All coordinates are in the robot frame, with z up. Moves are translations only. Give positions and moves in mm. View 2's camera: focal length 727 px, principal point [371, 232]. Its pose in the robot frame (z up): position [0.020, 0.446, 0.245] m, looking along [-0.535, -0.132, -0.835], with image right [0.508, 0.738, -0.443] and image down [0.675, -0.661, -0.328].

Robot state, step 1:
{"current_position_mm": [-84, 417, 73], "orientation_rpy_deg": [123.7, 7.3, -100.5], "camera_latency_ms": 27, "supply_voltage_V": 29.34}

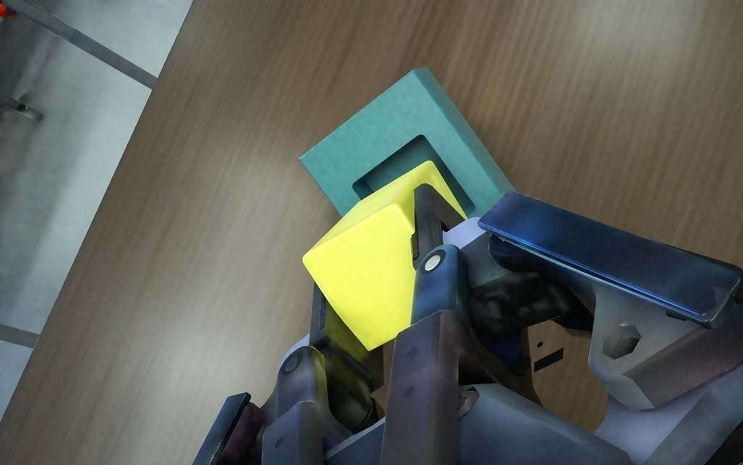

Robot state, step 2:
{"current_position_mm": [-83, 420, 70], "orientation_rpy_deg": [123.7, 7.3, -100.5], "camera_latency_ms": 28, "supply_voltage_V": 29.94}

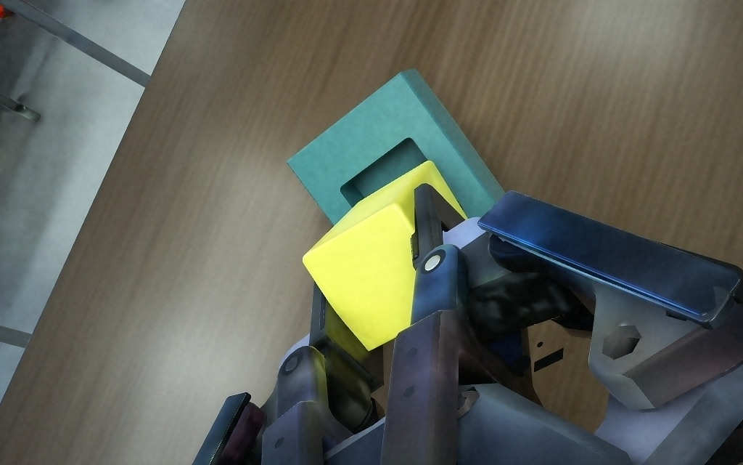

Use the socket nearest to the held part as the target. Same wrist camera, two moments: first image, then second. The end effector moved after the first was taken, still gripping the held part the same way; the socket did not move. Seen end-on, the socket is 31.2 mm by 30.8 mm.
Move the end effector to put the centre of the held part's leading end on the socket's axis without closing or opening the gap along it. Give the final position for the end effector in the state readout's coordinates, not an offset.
[-90, 418, 74]
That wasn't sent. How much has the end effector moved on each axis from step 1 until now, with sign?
[1, 3, -3]
